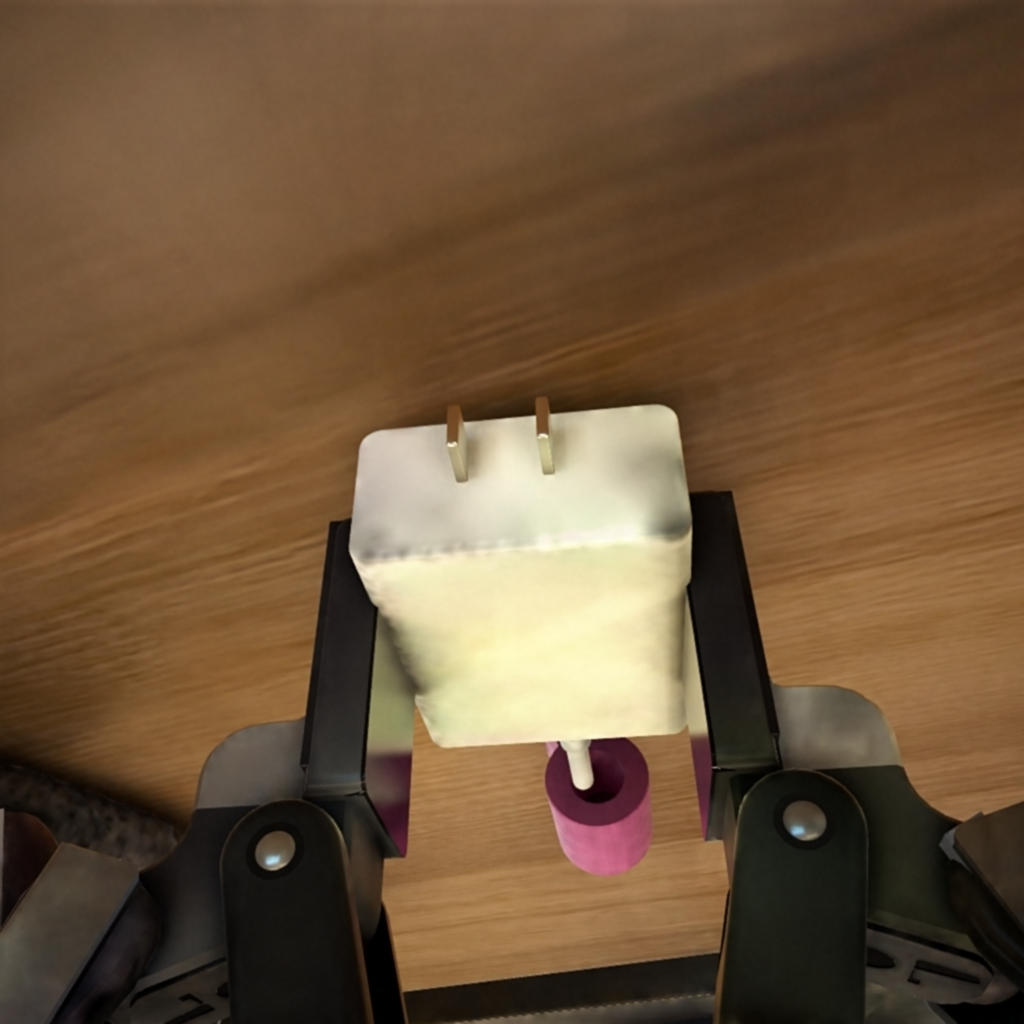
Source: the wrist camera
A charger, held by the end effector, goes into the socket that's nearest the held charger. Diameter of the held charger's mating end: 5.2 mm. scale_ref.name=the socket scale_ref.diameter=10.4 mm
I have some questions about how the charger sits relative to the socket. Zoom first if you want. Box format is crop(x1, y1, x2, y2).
crop(490, 710, 650, 870)
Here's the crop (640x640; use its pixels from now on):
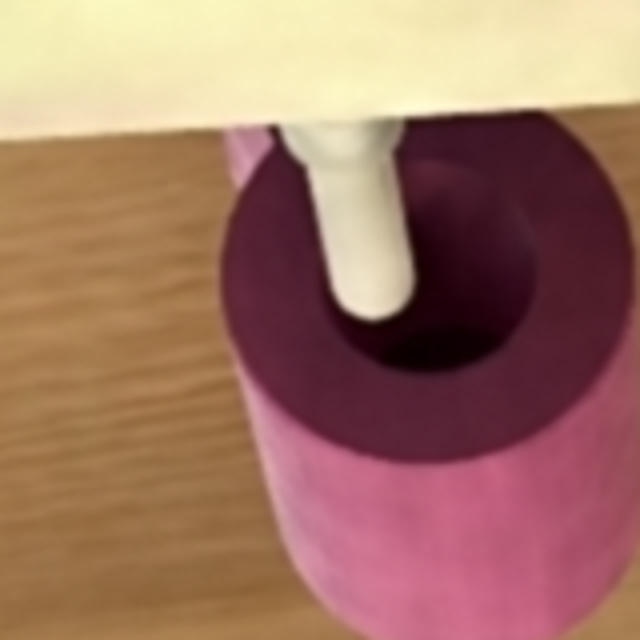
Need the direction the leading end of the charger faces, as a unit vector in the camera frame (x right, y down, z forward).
[0.13, 0.61, 0.79]
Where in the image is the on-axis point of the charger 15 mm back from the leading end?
[346, 136]
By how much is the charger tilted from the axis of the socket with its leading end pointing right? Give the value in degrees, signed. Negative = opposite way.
0
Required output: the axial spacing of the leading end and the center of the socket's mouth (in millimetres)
4.8
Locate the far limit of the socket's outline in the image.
[406, 162]
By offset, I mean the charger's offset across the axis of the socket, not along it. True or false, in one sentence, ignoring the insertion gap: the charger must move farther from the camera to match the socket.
True, it must move farther from the camera.
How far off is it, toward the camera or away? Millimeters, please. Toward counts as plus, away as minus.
+2.3 mm
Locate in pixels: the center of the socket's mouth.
[426, 265]
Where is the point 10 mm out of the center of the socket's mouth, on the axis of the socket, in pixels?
[410, 173]
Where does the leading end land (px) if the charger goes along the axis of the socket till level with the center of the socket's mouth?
[381, 321]
